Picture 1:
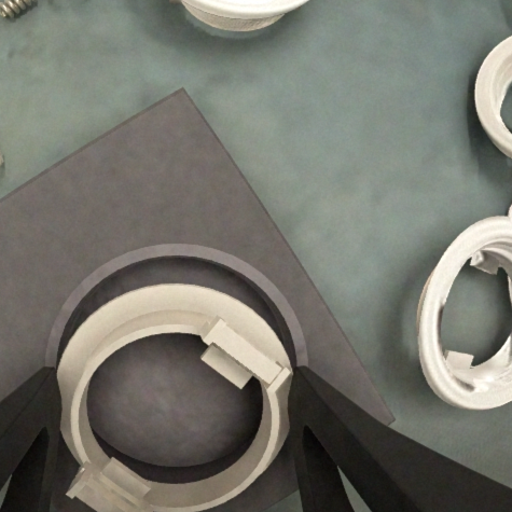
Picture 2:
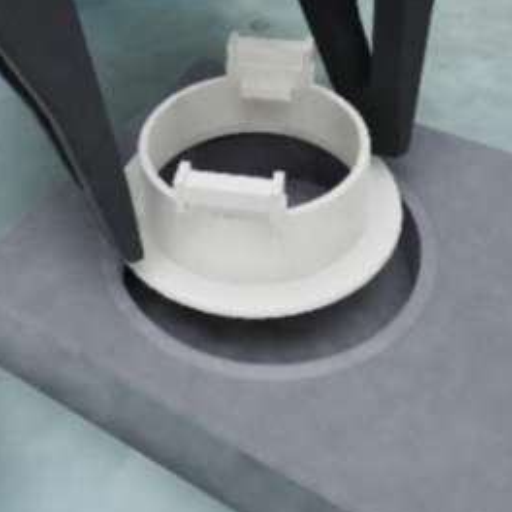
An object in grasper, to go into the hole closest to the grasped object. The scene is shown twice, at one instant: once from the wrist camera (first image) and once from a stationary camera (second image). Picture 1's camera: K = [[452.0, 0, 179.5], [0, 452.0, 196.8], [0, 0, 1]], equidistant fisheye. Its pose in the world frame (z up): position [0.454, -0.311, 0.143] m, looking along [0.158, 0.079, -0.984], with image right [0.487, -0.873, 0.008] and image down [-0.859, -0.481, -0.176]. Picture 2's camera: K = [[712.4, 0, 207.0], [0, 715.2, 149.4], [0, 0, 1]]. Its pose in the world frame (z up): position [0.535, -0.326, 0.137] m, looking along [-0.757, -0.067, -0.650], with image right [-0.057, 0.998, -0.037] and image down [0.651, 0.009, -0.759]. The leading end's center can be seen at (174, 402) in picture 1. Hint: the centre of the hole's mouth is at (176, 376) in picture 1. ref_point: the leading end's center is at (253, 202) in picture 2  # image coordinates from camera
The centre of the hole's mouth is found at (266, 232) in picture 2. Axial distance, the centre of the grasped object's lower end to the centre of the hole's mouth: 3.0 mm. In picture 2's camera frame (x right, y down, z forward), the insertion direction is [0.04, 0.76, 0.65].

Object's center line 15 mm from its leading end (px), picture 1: (175, 421)
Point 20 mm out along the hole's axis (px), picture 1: (176, 396)
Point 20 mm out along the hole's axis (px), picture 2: (267, 161)
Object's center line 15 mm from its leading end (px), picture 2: (253, 149)
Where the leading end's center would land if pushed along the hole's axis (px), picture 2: (253, 212)
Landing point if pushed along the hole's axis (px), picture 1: (174, 399)
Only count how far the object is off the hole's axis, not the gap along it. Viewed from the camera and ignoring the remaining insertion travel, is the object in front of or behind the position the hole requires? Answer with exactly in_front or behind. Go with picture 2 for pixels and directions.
behind
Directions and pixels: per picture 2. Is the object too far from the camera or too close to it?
Too far from the camera, by 6 mm.
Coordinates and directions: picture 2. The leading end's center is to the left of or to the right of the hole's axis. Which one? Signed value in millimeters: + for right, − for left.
-3
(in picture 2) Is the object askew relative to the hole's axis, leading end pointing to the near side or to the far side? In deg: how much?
1 degree to the near side
